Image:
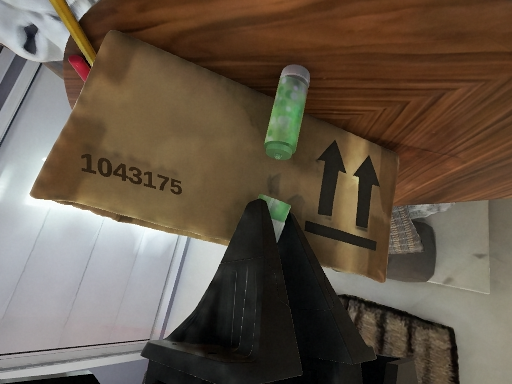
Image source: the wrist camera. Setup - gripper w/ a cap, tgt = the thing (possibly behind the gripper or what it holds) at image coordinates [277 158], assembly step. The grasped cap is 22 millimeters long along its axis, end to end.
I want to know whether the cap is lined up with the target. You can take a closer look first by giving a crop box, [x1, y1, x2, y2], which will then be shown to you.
[240, 120, 340, 220]
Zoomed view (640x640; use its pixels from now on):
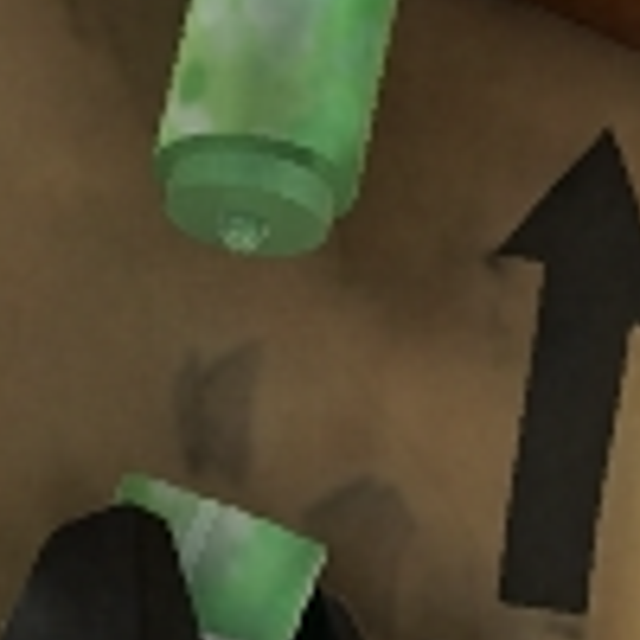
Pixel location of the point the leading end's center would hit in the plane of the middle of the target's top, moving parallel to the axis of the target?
(277, 258)
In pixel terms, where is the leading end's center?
(225, 510)
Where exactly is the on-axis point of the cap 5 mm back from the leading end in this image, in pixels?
(204, 564)
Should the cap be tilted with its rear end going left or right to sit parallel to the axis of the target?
right
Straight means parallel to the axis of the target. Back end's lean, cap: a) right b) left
b
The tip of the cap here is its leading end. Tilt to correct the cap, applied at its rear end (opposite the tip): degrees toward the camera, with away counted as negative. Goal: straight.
11°
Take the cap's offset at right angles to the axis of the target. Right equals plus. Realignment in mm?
-3.5 mm
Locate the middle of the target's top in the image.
(240, 243)
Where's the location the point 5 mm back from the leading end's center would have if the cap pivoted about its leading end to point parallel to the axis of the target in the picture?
(214, 565)
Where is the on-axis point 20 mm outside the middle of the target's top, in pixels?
(195, 455)
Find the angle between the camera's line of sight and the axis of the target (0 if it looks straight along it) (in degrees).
66°
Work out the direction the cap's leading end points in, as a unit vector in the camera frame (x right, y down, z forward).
[0.37, -0.93, 0.06]
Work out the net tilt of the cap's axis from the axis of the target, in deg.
14°
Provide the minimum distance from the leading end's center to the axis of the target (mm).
3.9 mm
